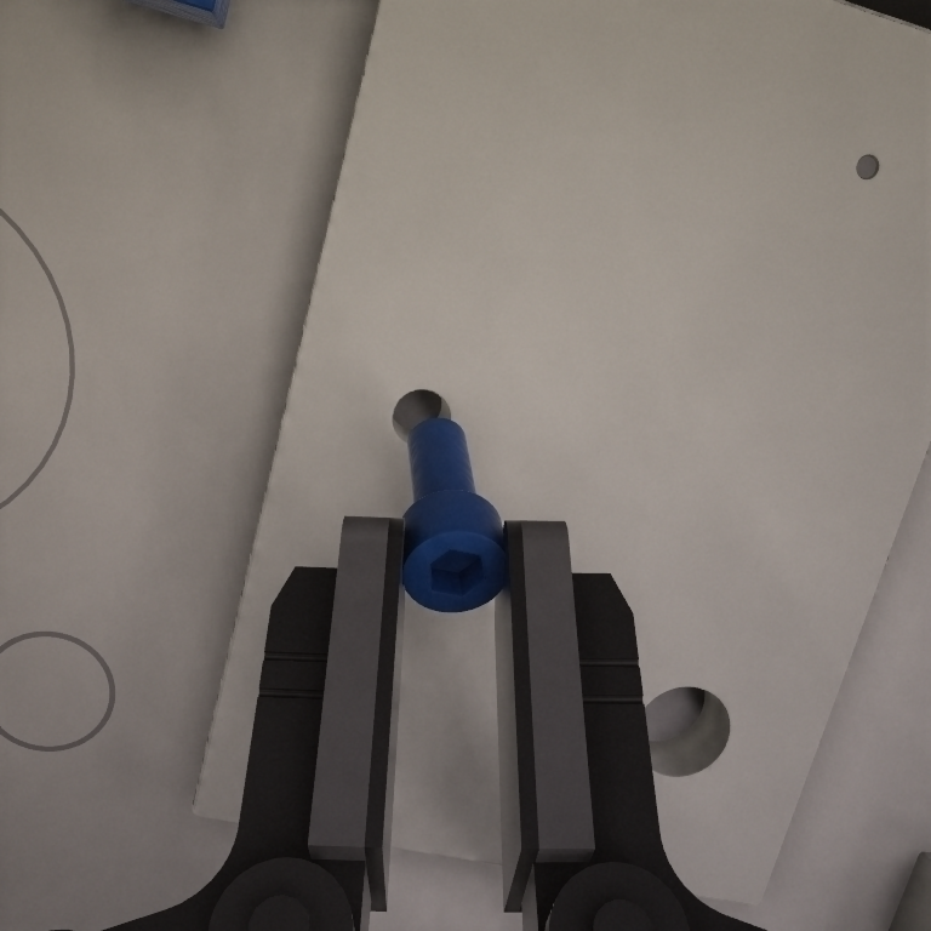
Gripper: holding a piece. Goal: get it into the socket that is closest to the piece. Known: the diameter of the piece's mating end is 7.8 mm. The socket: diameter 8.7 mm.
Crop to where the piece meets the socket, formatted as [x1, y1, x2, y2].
[250, 280, 550, 580]
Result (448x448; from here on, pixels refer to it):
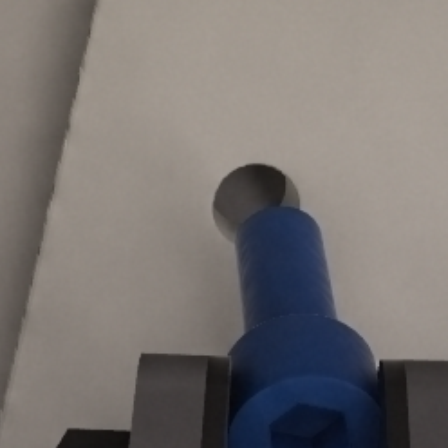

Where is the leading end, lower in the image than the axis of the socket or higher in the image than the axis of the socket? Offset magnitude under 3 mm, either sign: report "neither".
neither

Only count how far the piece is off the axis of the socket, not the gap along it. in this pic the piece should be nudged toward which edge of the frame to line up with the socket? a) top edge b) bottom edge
b
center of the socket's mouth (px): (256, 207)
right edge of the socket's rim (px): (298, 206)
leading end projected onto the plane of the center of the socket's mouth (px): (256, 191)
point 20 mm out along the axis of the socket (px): (275, 251)
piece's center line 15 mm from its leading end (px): (293, 343)
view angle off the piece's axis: 34 degrees
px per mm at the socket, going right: 9.7

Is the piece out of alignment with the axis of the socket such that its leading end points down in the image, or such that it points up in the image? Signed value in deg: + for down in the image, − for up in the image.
-21

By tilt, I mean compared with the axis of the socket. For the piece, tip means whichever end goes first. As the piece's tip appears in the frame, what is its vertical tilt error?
Tip tilted up
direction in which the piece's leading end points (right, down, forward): [-0.10, -0.58, 0.81]
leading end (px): (278, 239)

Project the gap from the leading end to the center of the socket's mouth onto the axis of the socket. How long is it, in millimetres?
Unclear when looking along the axis: about 16 to 33 mm. A side view would settle it.
